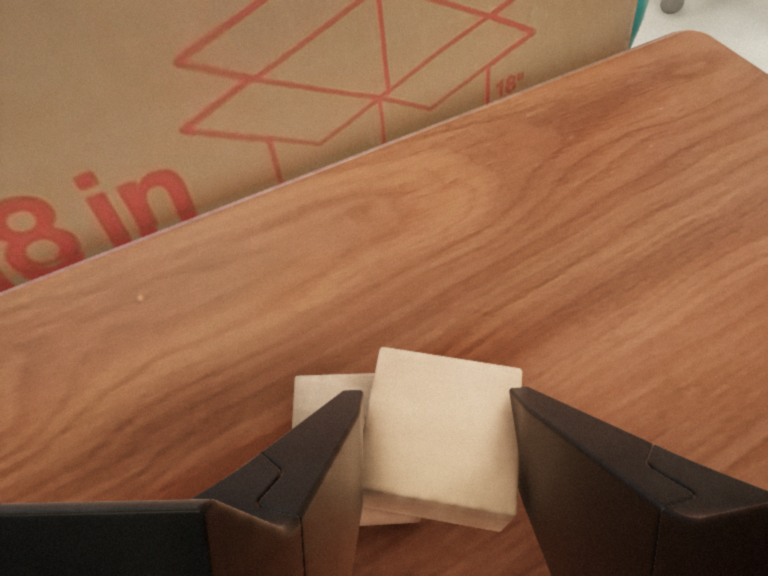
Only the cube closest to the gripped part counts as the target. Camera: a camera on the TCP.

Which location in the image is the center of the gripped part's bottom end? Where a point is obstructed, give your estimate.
[436, 448]
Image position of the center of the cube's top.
[355, 432]
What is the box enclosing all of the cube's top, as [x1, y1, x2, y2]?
[286, 369, 424, 504]
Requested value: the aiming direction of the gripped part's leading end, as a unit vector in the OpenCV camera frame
[0.01, 0.56, 0.83]
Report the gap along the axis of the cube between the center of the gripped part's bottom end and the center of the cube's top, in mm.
3.8 mm
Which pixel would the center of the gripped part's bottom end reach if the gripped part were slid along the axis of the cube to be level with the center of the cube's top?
[435, 454]
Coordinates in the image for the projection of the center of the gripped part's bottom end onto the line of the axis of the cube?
[354, 427]
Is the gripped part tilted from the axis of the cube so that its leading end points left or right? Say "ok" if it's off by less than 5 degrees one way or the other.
ok
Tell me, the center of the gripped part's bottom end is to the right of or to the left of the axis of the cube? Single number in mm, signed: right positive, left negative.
17.6
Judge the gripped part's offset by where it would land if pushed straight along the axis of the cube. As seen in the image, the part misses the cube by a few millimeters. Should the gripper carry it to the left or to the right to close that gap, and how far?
To the left, 17.6 mm
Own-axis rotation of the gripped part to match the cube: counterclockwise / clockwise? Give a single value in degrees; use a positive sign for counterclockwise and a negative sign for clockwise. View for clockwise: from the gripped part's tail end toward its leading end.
12
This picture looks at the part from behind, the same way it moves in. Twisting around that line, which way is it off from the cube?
Clockwise.
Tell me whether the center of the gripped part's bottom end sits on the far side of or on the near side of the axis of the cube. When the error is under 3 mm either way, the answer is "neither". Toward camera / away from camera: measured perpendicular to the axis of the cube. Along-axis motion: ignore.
Near side
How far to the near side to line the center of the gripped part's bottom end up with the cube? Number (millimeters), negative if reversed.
-4.2
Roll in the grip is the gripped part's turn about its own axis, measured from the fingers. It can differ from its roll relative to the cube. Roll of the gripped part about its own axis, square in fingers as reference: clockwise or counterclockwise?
Clockwise
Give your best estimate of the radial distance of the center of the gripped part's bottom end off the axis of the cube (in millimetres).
18.1 mm
